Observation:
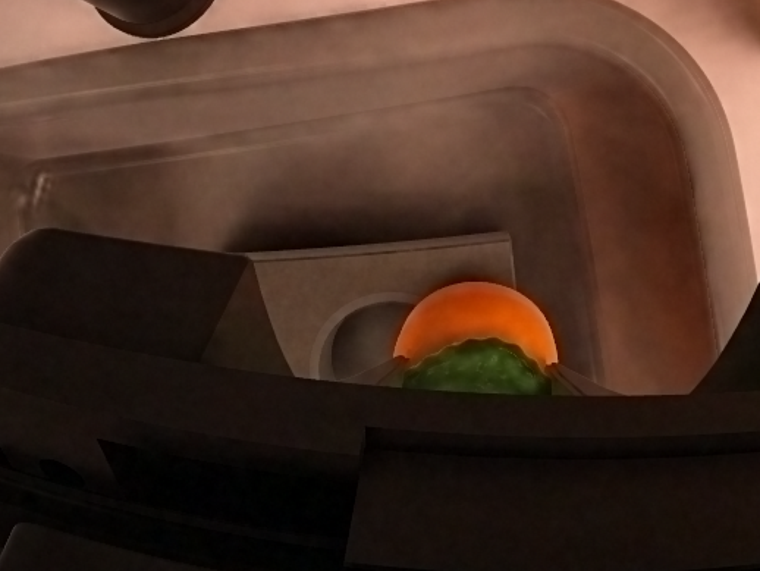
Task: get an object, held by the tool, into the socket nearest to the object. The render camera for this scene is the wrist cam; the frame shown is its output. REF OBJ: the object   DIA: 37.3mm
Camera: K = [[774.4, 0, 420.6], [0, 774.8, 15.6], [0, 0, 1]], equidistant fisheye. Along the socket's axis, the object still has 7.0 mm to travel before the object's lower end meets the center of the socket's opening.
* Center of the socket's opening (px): (393, 374)
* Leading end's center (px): (476, 353)
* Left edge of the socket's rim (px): (318, 371)
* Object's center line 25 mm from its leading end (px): (473, 389)
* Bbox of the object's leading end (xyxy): [399, 280, 553, 422]
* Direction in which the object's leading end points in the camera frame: [0.09, 0.12, 0.99]
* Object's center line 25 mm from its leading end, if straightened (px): (474, 377)
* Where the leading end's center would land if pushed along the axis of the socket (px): (476, 347)

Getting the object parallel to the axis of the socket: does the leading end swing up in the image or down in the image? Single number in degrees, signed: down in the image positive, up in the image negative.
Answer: 6

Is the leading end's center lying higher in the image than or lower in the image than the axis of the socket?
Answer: Higher
